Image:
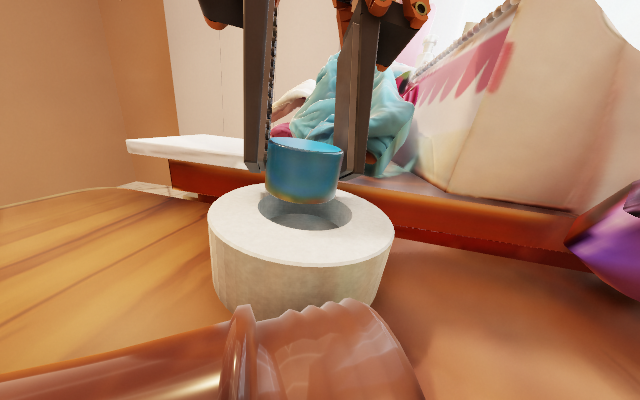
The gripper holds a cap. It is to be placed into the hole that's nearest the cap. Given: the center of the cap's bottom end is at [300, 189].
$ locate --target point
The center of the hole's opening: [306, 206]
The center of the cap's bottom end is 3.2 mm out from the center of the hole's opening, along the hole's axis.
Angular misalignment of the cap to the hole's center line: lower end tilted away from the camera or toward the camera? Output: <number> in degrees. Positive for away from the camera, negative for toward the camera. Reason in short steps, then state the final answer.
If it were straight, the cap would be seen about 72° from end-on
It's seen about 69° from end-on
Its upper end leans 72 - 69 = 3° toward the camera, so its lower end points away from the camera
So: 3
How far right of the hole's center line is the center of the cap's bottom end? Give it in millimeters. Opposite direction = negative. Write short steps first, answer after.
Lower end at [300, 189], hole at [306, 206]
Gap along the axis ≈ 3.2 mm
Pushed straight in, it lands at [300, 195]
Its miss has a component of 7.3 px left
Scale that way ≈ 2.29 px/mm
Offset = 7.3 / 2.29 = 3.2 mm
So: -3.2
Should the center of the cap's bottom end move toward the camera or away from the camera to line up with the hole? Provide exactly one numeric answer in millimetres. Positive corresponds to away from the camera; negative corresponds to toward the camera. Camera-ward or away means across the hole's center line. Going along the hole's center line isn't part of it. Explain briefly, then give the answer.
Lower end at [300, 189], hole at [306, 206]
Gap along the axis ≈ 3.2 mm
Pushed straight in, it lands at [300, 195]
Its miss has a component of 10.4 px away from the camera
Scale that way ≈ 0.83 px/mm
Offset = 10.4 / 0.83 = 12.5 mm
So: -12.5
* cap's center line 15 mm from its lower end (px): [305, 156]
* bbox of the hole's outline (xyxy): [257, 191, 352, 230]
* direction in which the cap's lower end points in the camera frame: [-0.16, 0.90, 0.40]
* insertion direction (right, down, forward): [-0.13, 0.93, 0.35]
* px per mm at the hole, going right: 2.5
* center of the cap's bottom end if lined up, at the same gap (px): [307, 199]
